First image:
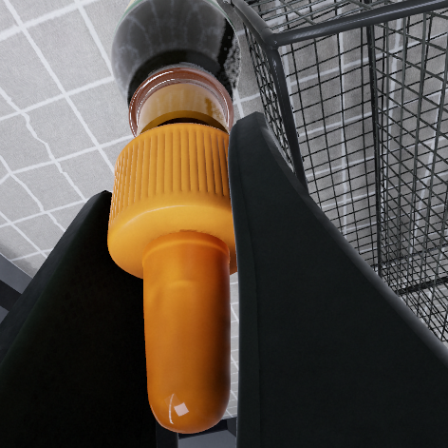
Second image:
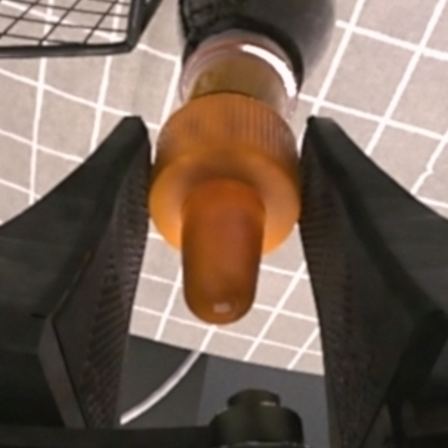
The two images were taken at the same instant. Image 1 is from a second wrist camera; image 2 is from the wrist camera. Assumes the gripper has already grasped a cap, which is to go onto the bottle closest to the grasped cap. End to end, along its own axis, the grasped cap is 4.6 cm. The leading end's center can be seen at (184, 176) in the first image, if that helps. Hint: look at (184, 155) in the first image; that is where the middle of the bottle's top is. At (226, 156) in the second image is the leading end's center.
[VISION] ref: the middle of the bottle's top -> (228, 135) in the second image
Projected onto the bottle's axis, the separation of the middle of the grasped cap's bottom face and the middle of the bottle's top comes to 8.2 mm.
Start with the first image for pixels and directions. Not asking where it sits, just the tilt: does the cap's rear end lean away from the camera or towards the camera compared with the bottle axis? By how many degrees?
away, 8.2°
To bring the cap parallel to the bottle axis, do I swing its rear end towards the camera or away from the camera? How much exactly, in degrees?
towards, 8.2°
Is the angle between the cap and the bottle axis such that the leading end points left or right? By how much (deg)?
right, 1.6°
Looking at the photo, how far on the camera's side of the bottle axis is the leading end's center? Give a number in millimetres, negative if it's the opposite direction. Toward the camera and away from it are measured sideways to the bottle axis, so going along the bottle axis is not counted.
-0.4
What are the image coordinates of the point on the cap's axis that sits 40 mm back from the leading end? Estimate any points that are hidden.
(190, 377)
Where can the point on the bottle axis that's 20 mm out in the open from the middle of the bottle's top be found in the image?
(188, 211)
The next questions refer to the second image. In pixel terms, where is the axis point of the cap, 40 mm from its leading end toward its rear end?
(218, 287)
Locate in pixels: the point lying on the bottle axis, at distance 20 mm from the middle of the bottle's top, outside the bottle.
(216, 192)
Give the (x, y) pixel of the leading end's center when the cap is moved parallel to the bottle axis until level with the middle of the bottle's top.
(231, 135)
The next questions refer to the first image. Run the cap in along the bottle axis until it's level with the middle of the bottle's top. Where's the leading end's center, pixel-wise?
(182, 156)
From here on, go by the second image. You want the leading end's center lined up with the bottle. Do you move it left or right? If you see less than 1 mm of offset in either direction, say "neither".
neither
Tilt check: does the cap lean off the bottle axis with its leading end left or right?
left
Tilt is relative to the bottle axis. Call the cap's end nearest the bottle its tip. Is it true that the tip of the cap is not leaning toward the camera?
Yes
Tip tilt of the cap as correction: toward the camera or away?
As correction, the tip should be tilted 7.1° toward the camera.
